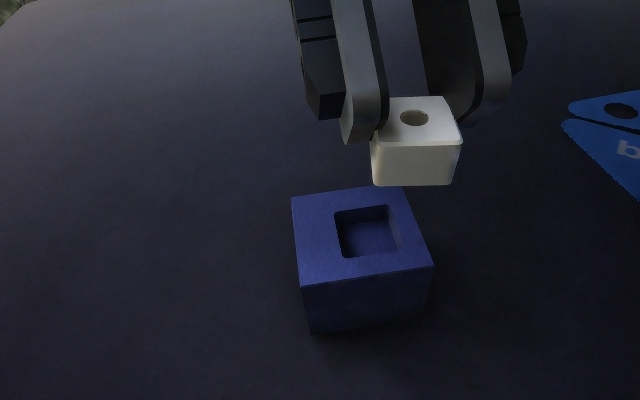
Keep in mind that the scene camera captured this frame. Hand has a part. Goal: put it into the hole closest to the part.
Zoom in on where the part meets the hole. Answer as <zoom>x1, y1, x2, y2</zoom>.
<zoom>230, 90, 500, 360</zoom>
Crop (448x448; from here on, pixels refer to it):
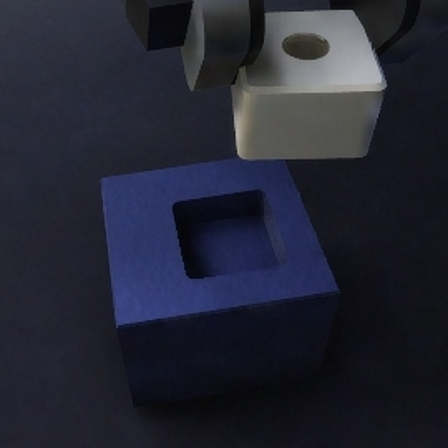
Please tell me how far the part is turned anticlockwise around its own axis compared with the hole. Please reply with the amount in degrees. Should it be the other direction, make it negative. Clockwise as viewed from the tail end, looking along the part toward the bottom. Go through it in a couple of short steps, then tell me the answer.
Across its bottom, its midline runs from [233, 120] to [355, 117]
Matched to the hole, that would run from [235, 127] to [353, 111]
So it's rolled about 9° clockwise
Answer: -9
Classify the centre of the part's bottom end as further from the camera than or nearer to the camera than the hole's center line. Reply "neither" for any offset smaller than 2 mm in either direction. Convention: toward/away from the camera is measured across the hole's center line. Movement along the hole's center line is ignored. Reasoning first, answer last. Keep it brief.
Bottom at [294, 119], hole at [227, 231]
Gap along the axis ≈ 27.4 mm
Pushed straight in, it lands at [278, 241]
Its miss has a component of 5.3 px nearer to the camera
Scale that way ≈ 4.56 px/mm
Offset = 5.3 / 4.56 = 1.2 mm
Answer: neither
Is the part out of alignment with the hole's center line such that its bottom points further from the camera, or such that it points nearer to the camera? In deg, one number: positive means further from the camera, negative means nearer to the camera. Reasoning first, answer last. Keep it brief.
If it were straight, the part would be seen about 50° from end-on
It's seen about 49° from end-on
Its tail end leans 50 - 49 = 1° nearer to the camera, so its bottom points further from the camera
Answer: 1
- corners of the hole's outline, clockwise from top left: [170, 202], [263, 188], [291, 264], [187, 280]
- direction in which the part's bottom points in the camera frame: [0.06, 0.67, 0.74]
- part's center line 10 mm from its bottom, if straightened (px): [302, 58]
